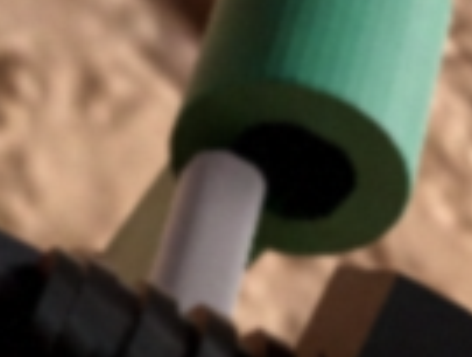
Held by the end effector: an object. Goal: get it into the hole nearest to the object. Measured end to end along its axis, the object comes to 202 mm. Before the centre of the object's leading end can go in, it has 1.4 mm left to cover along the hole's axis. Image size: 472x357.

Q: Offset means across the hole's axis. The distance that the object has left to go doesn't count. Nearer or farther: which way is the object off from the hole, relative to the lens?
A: Farther
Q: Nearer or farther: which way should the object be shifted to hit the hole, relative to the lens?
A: Nearer
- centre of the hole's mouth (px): [289, 172]
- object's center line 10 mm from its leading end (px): [206, 240]
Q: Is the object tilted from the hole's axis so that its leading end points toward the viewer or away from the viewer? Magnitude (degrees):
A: away, 4°
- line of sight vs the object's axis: 43°
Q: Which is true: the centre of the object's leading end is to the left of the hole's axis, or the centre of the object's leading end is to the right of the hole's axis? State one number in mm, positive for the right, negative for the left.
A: -7
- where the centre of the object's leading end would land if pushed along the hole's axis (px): [225, 174]
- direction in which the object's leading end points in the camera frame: [0.12, -0.64, 0.76]
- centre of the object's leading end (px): [222, 182]
